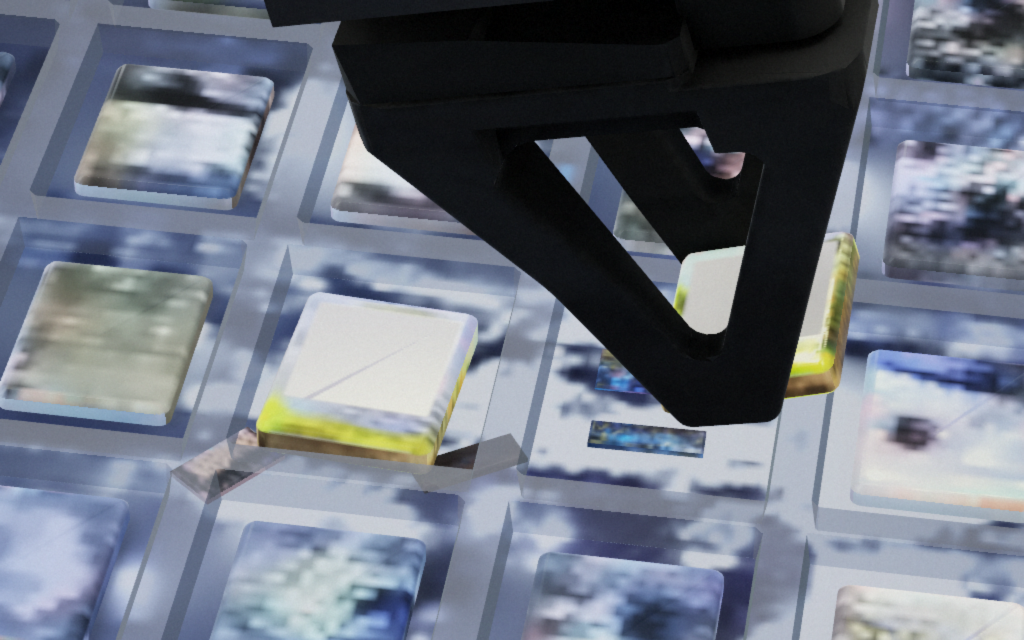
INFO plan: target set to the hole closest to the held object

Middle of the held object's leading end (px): [763, 335]
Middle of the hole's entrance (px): [661, 382]
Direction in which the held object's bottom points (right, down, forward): [0.30, 0.77, 0.57]
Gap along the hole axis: 11.3 mm
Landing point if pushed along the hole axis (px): [760, 394]
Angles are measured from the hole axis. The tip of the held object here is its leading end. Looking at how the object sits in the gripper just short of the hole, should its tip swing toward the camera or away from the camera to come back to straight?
Its tip should swing 2° away from the camera.
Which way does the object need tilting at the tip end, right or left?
Left
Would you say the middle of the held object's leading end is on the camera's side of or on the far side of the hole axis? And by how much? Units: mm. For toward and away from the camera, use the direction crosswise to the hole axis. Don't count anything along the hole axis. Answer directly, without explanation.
1.5 mm to the camera's side
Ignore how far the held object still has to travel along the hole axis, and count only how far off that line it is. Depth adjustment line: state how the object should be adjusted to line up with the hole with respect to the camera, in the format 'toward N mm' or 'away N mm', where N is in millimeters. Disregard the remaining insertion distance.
away 1.5 mm
